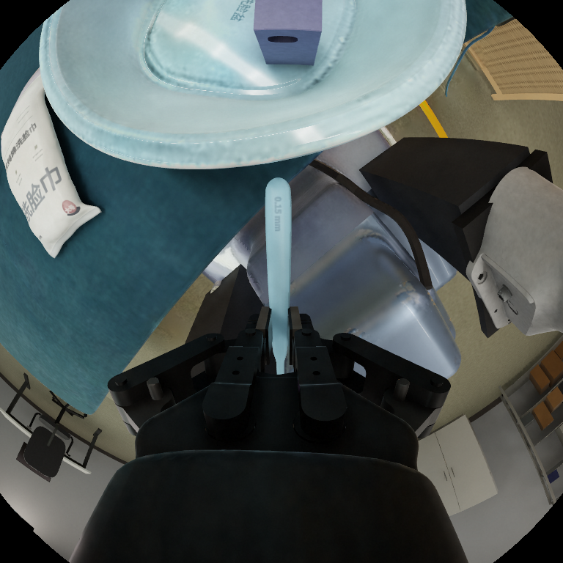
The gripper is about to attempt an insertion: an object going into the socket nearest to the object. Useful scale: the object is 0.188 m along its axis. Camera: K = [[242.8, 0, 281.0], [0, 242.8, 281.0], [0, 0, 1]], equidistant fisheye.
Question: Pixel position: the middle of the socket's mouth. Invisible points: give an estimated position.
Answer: [282, 39]

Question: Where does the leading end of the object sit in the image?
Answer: [278, 177]

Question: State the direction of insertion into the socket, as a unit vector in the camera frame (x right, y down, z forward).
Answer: [0.03, -0.86, -0.51]

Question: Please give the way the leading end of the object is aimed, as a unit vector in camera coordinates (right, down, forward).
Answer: [0.02, -0.96, -0.28]

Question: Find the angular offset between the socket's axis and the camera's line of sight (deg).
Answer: 63

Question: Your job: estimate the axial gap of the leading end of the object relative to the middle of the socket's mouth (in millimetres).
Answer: 86.5

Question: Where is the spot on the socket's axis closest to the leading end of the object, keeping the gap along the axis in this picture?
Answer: [277, 177]

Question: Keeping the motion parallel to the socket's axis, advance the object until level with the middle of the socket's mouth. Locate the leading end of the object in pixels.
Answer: [283, 40]

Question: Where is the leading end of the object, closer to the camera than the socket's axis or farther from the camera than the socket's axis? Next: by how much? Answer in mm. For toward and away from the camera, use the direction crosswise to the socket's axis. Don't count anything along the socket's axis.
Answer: 2.0 mm farther

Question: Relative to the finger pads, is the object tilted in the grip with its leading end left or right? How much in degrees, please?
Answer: 1° right

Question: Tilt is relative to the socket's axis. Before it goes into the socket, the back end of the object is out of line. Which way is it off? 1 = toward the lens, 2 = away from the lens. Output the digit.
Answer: 1

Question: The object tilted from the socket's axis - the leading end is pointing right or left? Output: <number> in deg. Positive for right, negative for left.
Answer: -1

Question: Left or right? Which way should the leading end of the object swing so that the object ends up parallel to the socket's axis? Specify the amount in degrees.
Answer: 1° right

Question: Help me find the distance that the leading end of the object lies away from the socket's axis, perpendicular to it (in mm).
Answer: 2.0

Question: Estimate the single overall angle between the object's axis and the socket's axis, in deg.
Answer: 14
